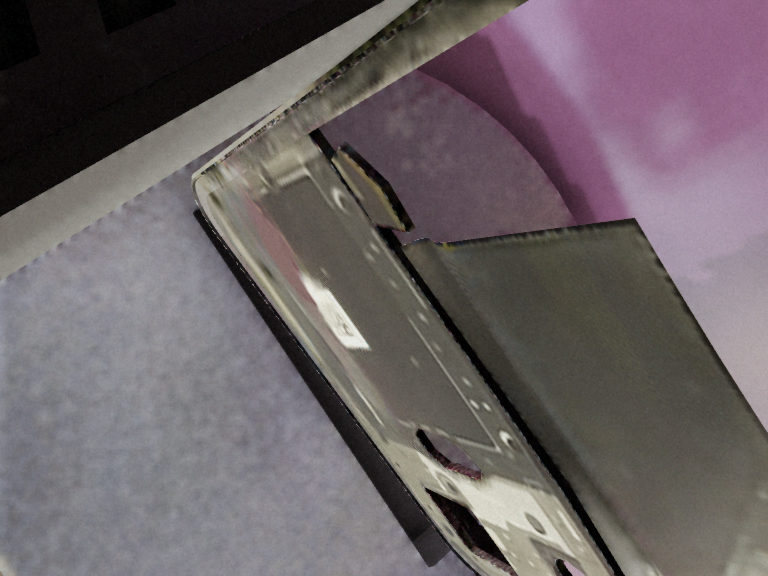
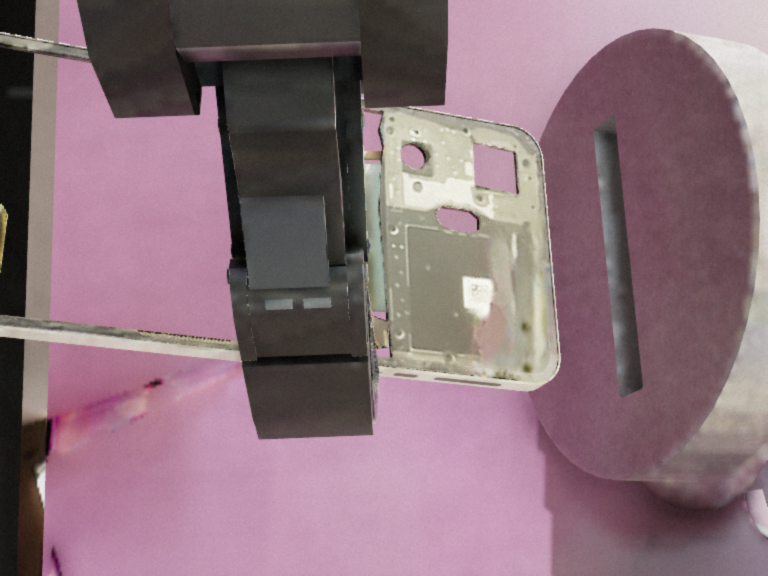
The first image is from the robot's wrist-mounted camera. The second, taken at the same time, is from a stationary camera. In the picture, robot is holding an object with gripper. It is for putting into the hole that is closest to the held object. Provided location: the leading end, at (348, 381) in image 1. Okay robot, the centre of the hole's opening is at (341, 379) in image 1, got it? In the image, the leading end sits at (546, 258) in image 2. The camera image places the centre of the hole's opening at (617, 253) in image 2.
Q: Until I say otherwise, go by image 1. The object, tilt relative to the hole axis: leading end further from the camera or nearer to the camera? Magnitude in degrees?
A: 1° nearer
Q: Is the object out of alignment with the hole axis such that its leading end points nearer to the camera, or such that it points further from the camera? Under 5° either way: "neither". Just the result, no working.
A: neither
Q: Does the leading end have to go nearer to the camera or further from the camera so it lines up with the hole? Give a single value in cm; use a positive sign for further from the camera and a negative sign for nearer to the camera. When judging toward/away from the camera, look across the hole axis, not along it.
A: 0.92
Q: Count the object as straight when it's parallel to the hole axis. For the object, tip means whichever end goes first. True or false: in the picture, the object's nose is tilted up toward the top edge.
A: True
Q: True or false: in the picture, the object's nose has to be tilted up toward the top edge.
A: False
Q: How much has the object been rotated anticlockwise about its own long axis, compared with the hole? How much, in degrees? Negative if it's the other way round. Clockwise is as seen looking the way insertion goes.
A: 4
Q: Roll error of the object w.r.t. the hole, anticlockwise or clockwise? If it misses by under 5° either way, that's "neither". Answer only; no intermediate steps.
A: neither
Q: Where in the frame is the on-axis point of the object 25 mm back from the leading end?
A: (424, 397)
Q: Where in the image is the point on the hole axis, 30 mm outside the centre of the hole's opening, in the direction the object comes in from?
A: (409, 389)
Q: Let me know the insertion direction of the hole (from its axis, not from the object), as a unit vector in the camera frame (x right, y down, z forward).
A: [-0.40, 0.06, 0.91]
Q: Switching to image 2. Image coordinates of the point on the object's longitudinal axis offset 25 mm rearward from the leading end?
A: (464, 246)
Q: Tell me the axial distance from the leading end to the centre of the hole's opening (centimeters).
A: 2.73
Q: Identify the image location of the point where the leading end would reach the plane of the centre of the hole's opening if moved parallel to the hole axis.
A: (632, 266)
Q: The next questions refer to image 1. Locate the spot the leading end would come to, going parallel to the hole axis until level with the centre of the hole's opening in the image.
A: (295, 373)
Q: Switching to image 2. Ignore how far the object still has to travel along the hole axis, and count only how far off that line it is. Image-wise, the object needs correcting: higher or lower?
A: Higher
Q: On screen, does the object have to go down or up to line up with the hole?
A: Up
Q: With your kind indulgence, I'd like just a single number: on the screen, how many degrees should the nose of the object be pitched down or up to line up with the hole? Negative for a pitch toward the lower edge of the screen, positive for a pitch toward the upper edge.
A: +2°
